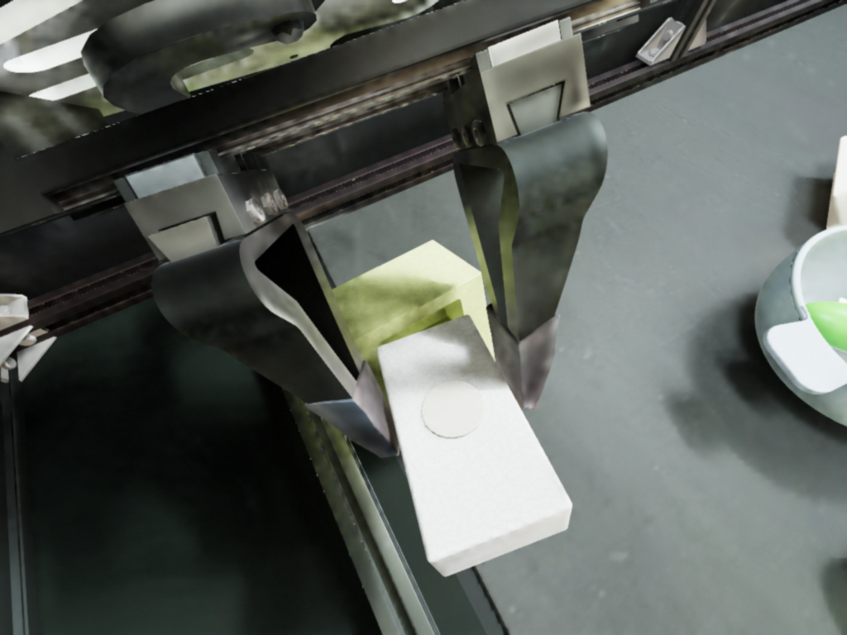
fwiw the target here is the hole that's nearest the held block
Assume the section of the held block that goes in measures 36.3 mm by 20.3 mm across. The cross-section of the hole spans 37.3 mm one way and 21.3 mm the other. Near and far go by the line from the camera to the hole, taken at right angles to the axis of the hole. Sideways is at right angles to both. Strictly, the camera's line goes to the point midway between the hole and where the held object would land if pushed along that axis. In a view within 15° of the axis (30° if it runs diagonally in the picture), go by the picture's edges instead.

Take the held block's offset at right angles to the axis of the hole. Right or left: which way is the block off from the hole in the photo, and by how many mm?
Left, 1.2 mm

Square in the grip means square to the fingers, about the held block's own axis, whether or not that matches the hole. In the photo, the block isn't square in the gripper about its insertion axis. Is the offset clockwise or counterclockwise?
Clockwise

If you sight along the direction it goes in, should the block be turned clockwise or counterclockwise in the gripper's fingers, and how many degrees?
Counterclockwise, 2 degrees

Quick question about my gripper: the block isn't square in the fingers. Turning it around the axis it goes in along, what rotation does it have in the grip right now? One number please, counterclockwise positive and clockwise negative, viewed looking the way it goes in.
-2°

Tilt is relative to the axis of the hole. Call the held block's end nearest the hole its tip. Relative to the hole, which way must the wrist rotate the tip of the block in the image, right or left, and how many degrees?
Left, 15 degrees

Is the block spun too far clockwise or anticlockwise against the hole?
anticlockwise

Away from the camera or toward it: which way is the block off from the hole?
toward

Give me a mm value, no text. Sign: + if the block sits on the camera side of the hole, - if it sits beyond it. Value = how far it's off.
2.6
